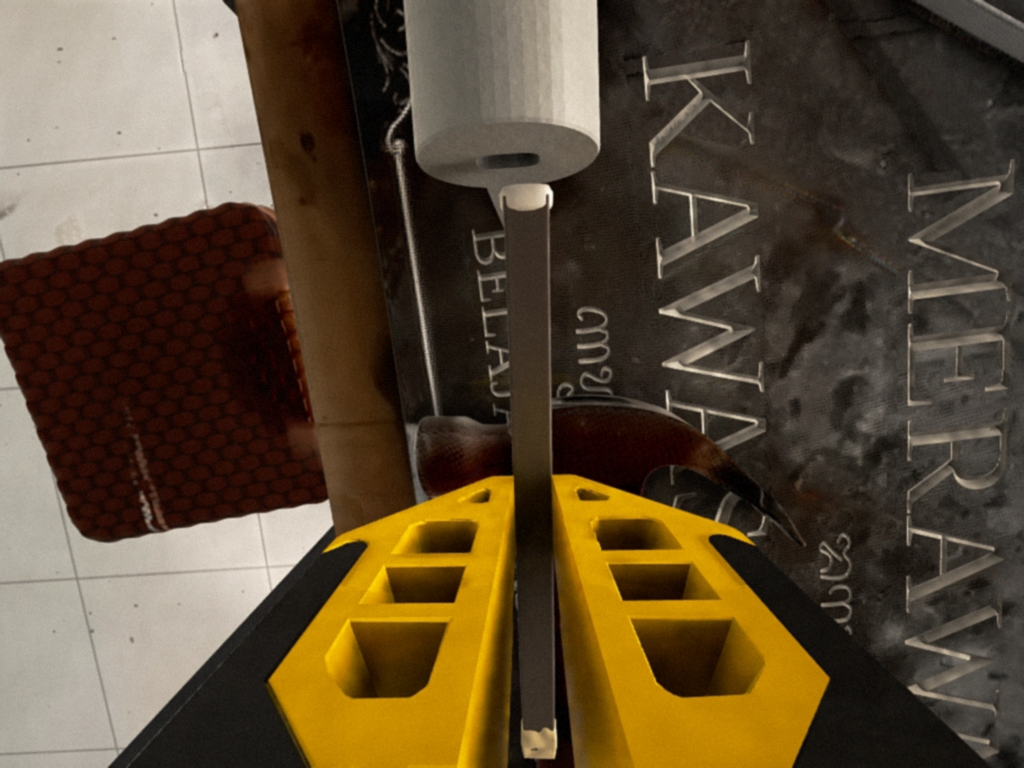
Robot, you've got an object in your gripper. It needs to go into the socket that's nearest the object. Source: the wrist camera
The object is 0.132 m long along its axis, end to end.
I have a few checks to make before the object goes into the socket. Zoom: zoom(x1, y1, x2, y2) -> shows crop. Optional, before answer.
zoom(380, 70, 720, 410)
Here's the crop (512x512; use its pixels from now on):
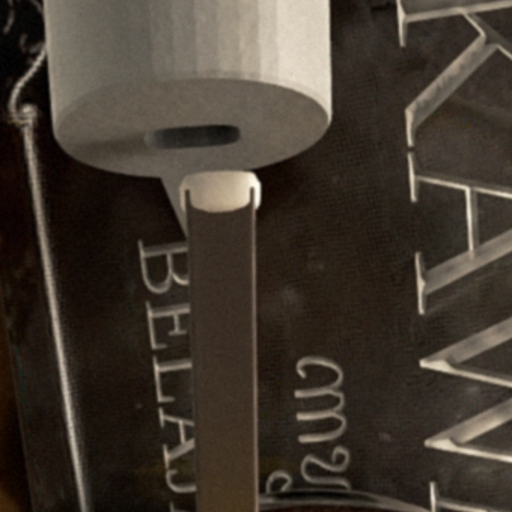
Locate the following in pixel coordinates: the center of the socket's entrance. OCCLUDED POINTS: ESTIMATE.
(192, 137)
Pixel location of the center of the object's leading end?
(219, 173)
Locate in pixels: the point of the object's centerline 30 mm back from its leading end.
(225, 425)
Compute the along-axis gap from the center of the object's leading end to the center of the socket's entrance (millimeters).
4.7 mm
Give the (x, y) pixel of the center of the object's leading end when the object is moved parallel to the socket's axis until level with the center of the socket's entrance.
(217, 130)
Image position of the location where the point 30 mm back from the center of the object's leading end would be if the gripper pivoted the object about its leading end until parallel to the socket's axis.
(230, 428)
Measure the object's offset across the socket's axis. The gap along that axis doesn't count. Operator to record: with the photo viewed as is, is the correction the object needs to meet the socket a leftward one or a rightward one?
Leftward
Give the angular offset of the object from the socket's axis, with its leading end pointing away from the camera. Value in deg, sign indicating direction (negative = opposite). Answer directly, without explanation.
-6.1
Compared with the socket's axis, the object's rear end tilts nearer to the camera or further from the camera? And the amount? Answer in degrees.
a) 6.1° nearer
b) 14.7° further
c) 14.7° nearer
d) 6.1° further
d
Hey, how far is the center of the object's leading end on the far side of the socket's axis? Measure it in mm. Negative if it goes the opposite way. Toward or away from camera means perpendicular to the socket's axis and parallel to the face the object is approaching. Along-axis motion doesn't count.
-1.7
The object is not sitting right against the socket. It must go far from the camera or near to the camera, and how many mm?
Far from the camera, by 1.7 mm.
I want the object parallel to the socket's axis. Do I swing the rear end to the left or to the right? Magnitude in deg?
Right, 1.1°
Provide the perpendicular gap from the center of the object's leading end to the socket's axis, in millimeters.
3.4 mm
